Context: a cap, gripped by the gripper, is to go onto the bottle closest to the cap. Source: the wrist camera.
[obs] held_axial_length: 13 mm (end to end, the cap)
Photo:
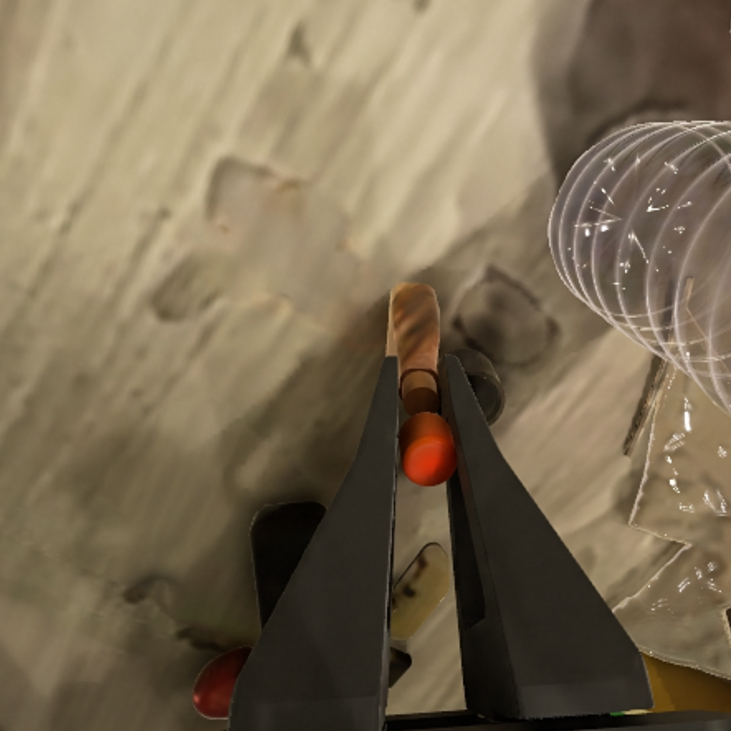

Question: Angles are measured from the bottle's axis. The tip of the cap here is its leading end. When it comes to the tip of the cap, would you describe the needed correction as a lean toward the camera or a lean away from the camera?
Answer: Toward

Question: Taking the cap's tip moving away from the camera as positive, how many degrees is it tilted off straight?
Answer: 6.4°
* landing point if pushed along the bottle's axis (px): (420, 409)

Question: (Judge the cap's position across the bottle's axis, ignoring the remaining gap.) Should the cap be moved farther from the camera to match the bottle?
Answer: No

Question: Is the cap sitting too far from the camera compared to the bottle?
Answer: Yes
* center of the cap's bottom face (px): (424, 435)
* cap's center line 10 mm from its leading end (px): (428, 456)
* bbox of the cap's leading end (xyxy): [398, 410, 451, 459]
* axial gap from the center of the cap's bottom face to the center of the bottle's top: 12.1 mm
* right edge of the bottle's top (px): (439, 400)
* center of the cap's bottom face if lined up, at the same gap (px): (425, 428)
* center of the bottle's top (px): (421, 403)
